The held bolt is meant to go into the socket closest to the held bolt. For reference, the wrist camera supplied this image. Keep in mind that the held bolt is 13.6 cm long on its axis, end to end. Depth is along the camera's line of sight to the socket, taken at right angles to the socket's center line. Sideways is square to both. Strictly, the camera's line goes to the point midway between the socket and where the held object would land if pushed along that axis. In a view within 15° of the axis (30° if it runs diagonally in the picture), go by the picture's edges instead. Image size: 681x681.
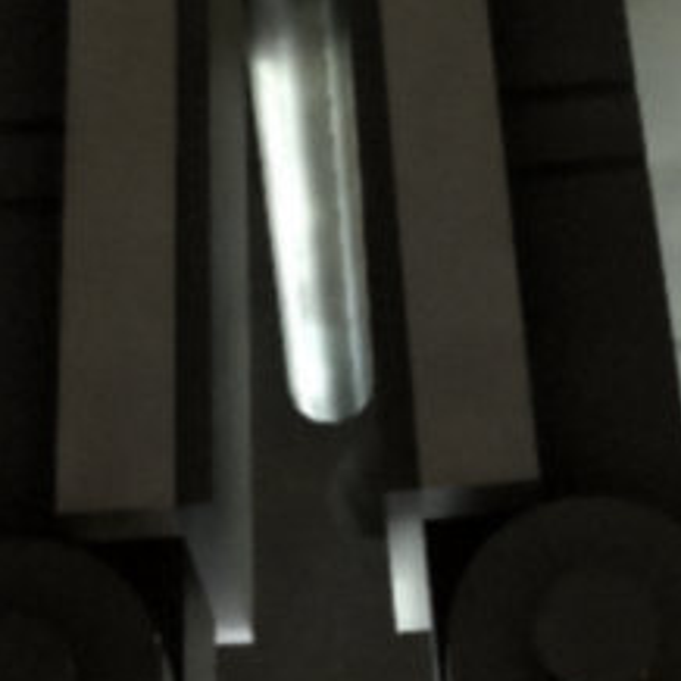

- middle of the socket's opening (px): (382, 486)
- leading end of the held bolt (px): (331, 385)
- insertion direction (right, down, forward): [0.16, 0.61, 0.78]
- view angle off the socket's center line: 28 degrees
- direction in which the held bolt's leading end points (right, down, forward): [0.01, 0.64, 0.77]
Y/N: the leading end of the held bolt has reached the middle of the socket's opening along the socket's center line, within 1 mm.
no
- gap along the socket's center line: 19.8 mm
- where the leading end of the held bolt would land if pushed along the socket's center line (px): (384, 505)
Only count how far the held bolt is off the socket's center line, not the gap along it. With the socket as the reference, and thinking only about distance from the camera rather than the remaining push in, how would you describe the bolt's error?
Closer to the camera than the target
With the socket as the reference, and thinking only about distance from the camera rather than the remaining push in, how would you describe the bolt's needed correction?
Further from the camera
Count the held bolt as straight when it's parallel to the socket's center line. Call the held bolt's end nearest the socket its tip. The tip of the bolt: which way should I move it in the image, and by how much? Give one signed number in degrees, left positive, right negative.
-9°
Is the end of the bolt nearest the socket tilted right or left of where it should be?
left
